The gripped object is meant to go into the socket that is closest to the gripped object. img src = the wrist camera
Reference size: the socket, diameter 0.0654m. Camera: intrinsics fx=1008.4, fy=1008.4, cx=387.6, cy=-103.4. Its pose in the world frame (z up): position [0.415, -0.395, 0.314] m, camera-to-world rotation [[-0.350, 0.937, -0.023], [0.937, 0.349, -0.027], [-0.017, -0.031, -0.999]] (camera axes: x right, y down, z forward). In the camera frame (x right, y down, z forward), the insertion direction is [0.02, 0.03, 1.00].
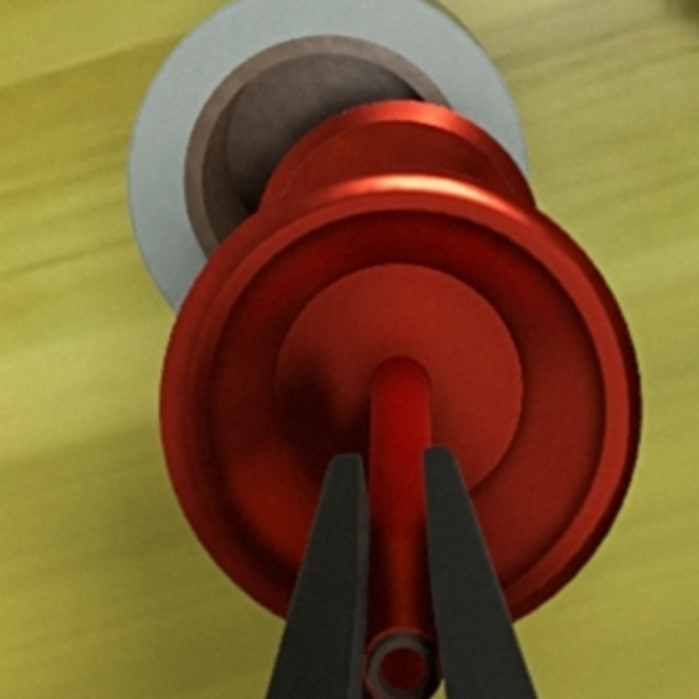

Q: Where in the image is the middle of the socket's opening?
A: (327, 179)
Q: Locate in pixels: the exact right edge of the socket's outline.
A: (453, 180)
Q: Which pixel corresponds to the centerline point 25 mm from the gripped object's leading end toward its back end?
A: (399, 284)
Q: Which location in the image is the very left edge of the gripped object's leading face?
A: (255, 242)
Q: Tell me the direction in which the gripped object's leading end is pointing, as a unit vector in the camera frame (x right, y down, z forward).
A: [0.01, 0.01, 1.00]
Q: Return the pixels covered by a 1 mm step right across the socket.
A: 3.8
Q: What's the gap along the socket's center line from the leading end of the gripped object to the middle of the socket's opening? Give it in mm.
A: Unclear when looking along the axis: about 11 to 39 mm. A look from the side would settle it.
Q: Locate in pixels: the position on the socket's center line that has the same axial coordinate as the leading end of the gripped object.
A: (315, 217)
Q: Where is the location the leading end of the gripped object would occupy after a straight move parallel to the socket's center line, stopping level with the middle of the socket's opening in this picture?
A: (399, 201)
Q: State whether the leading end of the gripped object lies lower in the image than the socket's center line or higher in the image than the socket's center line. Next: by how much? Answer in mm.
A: 6 mm lower
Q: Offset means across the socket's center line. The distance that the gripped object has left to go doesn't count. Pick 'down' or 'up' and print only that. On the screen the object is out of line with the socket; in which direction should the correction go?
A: up
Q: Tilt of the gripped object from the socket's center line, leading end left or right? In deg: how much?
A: 1° left
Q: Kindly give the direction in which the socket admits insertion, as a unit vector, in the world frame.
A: [0.00, 0.00, -1.00]
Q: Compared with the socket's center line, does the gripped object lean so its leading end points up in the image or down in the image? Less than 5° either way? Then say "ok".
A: ok
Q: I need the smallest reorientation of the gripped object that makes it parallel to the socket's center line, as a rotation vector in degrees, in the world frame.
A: [1, -1, 0]
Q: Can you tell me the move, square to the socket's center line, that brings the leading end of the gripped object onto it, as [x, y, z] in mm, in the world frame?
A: [1.3, -19.6, 0.0]
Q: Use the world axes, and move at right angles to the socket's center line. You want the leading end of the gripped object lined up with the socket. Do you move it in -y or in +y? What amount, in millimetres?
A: 20 mm -y
